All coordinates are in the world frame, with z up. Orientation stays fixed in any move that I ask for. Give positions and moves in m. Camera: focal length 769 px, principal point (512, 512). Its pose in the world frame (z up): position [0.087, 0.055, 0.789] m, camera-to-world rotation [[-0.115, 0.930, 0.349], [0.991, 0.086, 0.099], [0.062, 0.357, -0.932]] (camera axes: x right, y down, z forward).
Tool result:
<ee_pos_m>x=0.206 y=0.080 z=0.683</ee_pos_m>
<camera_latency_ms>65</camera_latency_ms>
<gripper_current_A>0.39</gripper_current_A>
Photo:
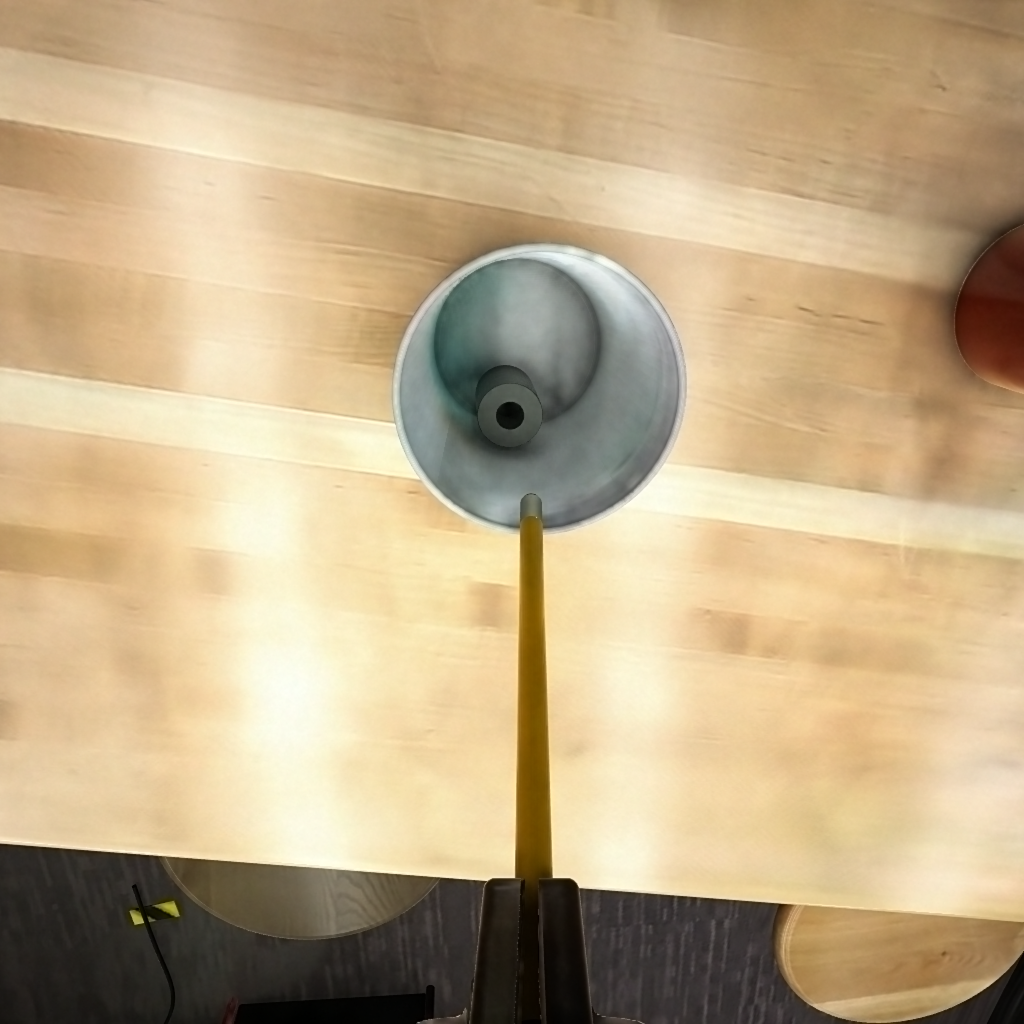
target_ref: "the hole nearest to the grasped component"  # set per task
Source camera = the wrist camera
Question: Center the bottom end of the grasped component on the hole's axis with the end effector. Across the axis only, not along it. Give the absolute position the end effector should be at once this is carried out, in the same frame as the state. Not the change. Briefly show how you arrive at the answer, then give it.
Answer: Now at x=0.206 y=0.080 z=0.683
Move by x=-0.008 y=-0.003 z=0.000
x: 0.206 - 0.008 = 0.198
y: 0.080 - 0.003 = 0.077
z: 0.683 + 0.000 = 0.683
Final answer: x=0.198 y=0.077 z=0.683
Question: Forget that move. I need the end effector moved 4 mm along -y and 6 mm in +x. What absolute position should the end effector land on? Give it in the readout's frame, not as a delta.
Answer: x=0.212 y=0.076 z=0.683
